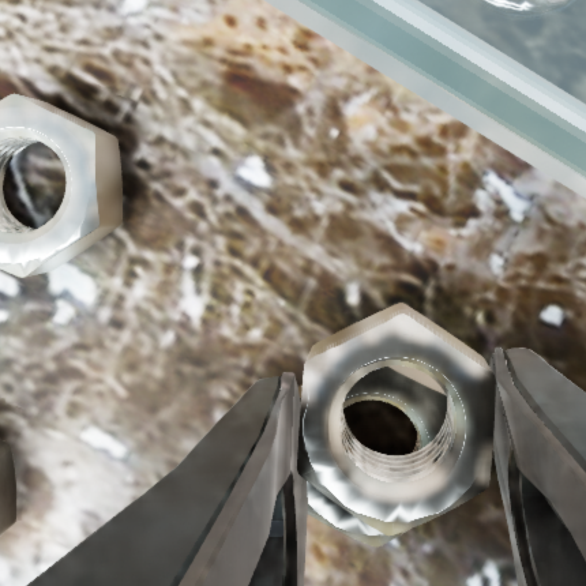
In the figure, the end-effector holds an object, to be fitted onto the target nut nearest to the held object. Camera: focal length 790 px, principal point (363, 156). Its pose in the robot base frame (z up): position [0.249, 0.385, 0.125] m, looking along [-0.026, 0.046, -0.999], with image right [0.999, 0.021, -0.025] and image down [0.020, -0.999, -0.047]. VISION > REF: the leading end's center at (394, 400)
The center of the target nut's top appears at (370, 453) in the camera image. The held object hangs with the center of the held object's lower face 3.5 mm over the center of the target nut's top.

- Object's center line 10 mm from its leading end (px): (396, 421)
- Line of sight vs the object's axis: 15°
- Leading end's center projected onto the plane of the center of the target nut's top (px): (394, 394)
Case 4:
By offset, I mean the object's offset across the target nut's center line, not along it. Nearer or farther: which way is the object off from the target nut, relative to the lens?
Nearer
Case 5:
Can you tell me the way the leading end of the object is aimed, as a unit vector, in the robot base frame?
[0.00, 0.00, -1.00]
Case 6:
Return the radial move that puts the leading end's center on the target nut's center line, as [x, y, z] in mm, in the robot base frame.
[-3.1, -8.3, 0.0]
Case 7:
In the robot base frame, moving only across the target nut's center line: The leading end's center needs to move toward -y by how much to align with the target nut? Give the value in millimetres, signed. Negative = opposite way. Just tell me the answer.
8.3
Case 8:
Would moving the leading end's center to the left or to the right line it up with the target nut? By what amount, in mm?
3.3 mm left
